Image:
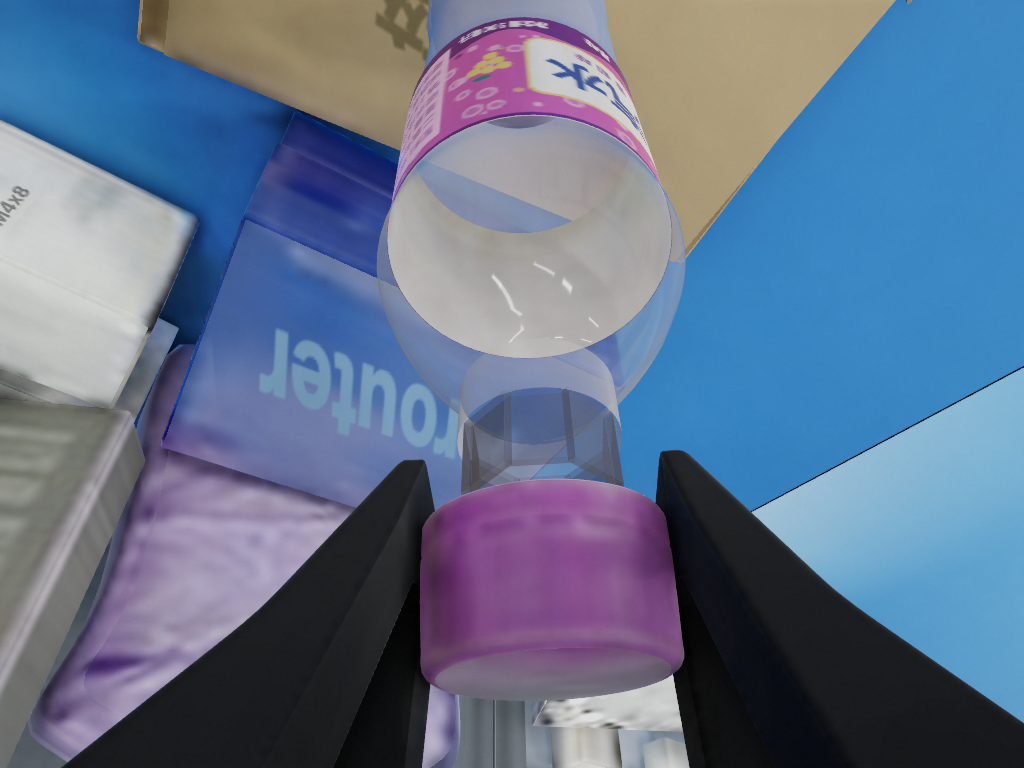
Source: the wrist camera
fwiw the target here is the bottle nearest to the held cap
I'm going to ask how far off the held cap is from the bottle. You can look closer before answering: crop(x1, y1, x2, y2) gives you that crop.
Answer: crop(270, 120, 870, 720)
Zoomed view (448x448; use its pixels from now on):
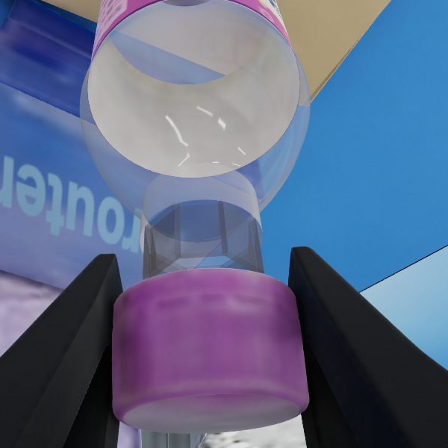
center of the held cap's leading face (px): [204, 308]
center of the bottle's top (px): [204, 289]
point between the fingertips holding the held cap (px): [204, 276]
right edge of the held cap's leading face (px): [295, 302]
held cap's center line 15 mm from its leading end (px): [210, 402]
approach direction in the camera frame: [-0.02, -0.72, 0.70]
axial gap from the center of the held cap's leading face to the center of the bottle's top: 10.9 mm
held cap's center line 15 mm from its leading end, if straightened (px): [209, 396]
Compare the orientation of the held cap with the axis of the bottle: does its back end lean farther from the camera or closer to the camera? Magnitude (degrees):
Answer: farther, 10 degrees
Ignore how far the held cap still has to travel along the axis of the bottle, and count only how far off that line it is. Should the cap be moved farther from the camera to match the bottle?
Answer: Yes
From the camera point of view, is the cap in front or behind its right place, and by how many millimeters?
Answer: In front, 10.6 mm
